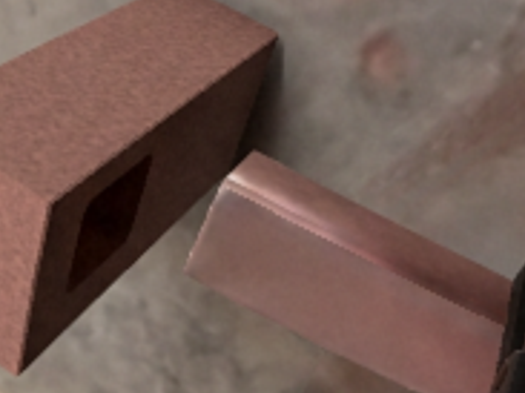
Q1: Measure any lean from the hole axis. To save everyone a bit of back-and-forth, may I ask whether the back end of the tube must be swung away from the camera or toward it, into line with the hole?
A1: Toward

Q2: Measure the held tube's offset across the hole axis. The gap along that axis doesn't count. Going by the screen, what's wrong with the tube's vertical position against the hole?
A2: It's high

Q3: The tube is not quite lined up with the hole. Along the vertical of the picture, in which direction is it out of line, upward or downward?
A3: Upward
